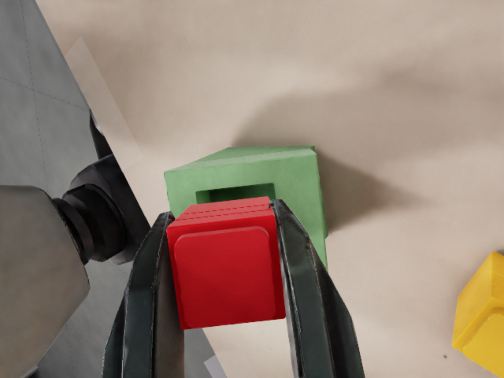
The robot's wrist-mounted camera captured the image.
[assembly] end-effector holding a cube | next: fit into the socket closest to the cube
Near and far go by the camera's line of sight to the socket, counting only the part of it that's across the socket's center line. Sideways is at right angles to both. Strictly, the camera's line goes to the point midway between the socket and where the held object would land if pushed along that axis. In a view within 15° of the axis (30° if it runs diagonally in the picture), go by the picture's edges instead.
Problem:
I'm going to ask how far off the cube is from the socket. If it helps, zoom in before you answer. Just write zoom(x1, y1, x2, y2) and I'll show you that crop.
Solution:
zoom(120, 120, 280, 280)
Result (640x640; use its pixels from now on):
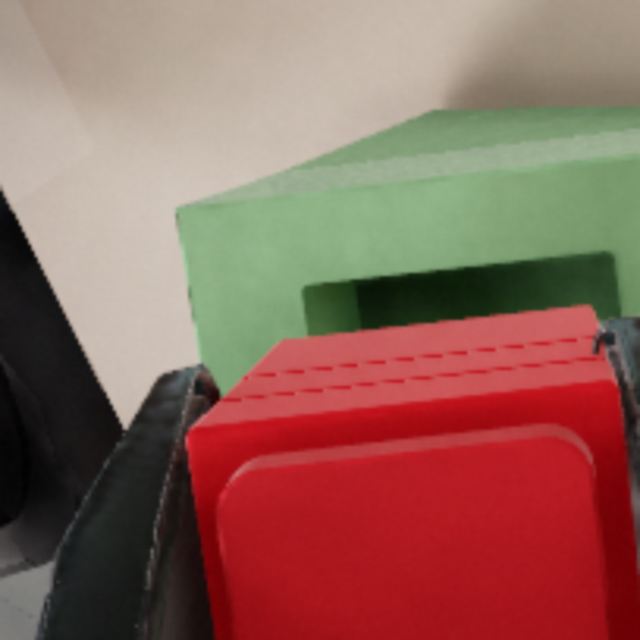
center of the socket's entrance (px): (475, 422)
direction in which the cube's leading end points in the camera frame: [0.00, -0.12, 0.99]
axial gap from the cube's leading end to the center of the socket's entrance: 15.9 mm
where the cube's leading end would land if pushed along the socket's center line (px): (473, 436)

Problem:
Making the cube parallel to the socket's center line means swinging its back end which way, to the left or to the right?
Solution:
left

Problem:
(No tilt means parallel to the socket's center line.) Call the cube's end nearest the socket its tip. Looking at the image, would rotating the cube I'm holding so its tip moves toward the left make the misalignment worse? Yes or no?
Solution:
Yes

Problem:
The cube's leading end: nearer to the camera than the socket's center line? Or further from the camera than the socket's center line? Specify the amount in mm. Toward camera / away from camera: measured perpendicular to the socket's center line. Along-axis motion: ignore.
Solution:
further, 1.5 mm

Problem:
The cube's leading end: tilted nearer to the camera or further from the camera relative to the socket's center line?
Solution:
further

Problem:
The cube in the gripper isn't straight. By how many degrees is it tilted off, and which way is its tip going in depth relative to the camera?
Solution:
4°, tip away from the camera
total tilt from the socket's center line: 6 degrees
